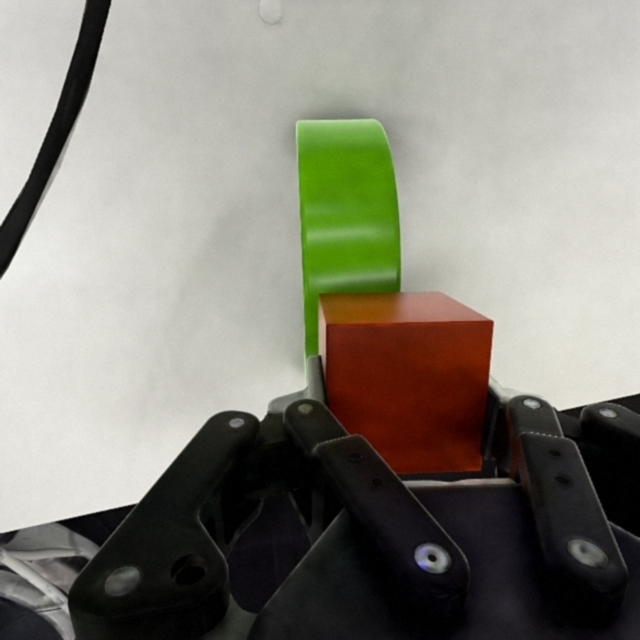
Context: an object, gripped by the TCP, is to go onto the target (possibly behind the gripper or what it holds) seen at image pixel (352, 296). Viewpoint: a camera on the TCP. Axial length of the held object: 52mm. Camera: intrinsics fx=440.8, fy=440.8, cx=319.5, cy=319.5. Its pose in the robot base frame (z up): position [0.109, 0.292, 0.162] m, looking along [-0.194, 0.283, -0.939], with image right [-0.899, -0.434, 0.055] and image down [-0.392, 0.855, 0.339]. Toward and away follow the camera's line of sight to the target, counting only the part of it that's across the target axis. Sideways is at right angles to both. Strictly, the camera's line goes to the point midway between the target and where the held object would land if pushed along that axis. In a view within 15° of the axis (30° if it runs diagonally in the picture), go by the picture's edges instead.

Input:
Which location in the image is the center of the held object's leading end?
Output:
[378, 350]
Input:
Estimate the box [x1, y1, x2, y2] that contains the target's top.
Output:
[302, 265, 402, 326]
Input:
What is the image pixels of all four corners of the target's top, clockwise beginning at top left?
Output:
[302, 269], [402, 265], [399, 322], [305, 326]
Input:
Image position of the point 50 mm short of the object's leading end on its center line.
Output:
[406, 398]
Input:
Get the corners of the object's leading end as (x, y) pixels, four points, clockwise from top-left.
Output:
[317, 293], [440, 290], [434, 404], [318, 407]
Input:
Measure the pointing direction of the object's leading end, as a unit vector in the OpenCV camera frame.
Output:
[-0.05, -0.23, 0.97]
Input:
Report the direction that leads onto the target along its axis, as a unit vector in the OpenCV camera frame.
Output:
[-0.05, -0.34, 0.94]
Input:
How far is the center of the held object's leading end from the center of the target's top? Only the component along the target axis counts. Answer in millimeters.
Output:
4 mm
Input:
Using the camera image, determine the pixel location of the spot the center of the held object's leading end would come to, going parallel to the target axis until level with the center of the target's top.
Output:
[376, 346]
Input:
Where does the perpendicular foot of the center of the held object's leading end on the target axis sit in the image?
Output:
[354, 299]
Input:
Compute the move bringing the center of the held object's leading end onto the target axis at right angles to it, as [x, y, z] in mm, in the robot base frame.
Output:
[19.7, -15.8, 0.0]
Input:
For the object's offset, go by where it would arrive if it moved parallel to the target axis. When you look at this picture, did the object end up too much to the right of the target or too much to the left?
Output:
right
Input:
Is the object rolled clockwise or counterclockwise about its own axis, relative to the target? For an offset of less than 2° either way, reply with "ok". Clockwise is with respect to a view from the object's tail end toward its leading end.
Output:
ok
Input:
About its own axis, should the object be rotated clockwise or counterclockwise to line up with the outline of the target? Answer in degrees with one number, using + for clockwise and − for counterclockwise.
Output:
-1
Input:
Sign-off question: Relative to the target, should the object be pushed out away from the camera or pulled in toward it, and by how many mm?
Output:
In toward the camera, 25 mm
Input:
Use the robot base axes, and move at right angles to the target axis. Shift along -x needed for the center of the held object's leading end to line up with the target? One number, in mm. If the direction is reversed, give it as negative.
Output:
-20
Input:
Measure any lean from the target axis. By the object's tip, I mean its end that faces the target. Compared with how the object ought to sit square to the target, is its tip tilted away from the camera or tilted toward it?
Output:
Away from the camera
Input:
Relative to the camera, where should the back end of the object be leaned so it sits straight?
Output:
Away from the camera
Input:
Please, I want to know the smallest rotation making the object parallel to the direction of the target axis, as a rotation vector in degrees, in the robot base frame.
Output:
[-6, -3, 0]
